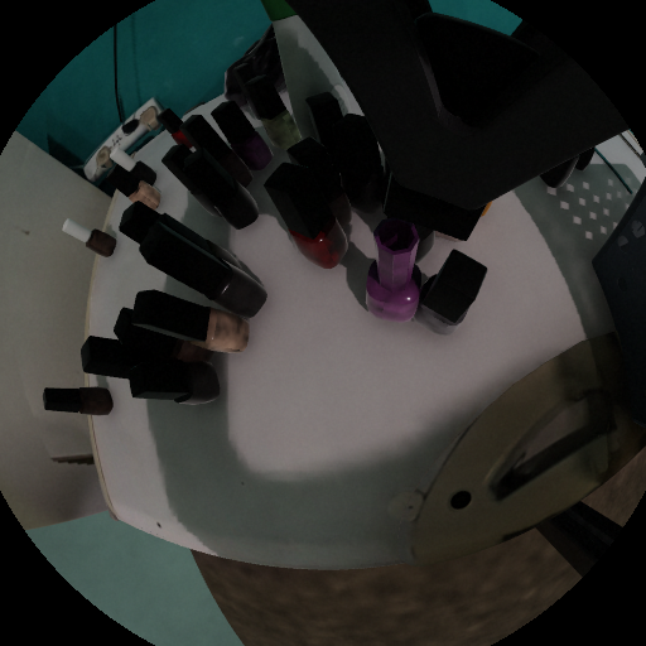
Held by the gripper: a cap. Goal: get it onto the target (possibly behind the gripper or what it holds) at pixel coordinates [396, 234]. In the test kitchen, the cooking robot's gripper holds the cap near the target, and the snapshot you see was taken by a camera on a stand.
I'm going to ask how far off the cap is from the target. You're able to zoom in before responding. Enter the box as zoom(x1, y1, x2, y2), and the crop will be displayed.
zoom(270, 80, 520, 330)
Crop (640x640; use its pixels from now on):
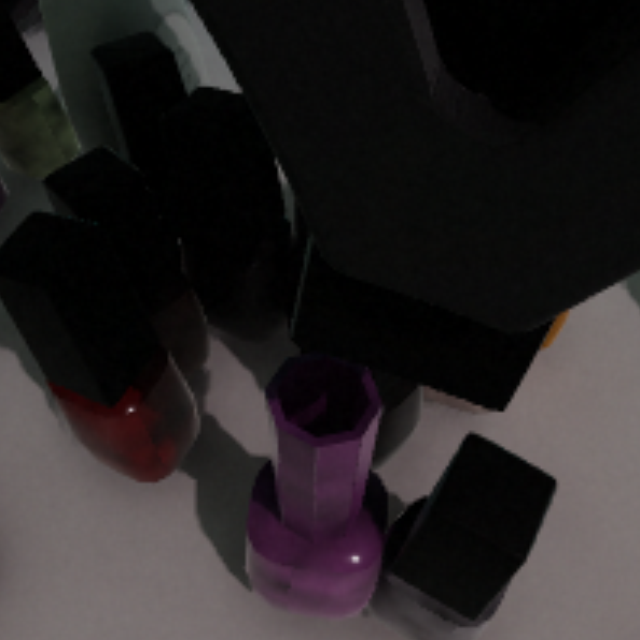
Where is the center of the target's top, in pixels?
(323, 395)
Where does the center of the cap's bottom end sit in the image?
(414, 300)
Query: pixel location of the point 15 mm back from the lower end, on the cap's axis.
(457, 171)
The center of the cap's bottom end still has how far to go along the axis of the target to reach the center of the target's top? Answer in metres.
0.025 m
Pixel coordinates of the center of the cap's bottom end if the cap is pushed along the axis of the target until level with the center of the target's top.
(387, 429)
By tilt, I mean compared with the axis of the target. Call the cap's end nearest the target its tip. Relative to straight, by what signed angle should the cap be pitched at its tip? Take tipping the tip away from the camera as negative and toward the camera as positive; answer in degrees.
-5.5°
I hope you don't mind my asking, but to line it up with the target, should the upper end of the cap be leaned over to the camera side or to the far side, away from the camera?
Camera side
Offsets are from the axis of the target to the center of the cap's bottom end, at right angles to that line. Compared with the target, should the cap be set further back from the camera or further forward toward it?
Further back
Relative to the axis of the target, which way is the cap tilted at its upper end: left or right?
Right
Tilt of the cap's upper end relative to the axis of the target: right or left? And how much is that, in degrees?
7.0 deg right
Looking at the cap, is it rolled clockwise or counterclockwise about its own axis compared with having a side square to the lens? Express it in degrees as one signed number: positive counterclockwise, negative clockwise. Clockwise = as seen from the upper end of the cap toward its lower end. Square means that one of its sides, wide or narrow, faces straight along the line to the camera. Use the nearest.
6.0
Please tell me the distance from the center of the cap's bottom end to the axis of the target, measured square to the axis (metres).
0.009
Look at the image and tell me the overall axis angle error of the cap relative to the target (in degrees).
8.9
